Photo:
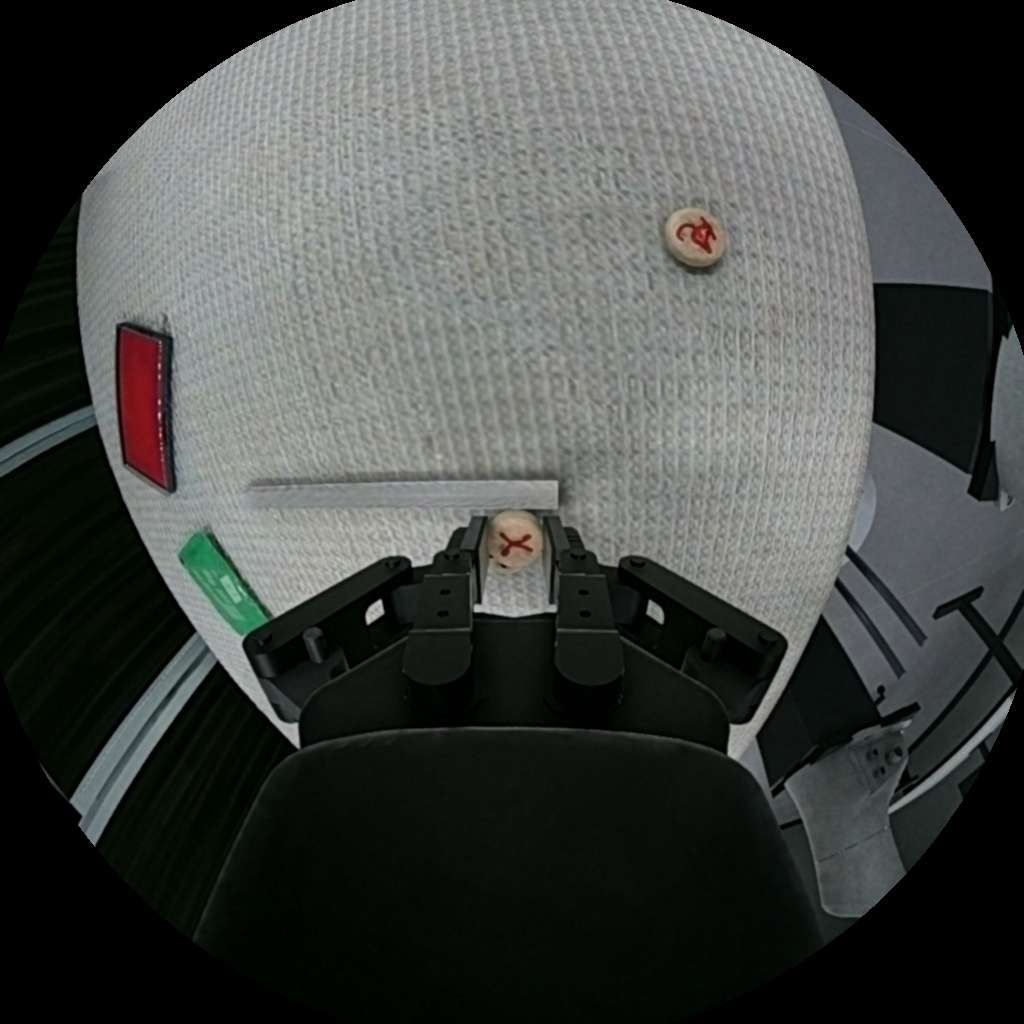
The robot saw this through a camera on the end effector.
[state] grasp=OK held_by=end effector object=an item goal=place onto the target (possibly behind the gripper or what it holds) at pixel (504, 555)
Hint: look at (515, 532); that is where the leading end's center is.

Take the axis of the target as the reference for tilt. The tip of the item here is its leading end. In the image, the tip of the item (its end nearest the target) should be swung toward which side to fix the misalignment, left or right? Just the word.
right
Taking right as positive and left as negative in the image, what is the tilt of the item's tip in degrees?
-5°
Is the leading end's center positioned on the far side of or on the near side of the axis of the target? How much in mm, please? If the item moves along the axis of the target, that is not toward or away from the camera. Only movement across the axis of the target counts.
Near side, 16.8 mm
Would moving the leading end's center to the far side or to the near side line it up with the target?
Far side
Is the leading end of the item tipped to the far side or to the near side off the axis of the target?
Far side
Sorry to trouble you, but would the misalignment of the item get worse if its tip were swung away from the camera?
Yes
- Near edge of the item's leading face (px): (521, 508)
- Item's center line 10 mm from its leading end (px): (515, 542)
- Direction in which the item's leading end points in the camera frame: [0.01, -0.39, 0.92]
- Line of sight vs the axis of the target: 35°
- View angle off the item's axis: 26°
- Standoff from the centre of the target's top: 4.7 mm
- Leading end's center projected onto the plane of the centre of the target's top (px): (516, 527)
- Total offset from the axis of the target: 17.0 mm
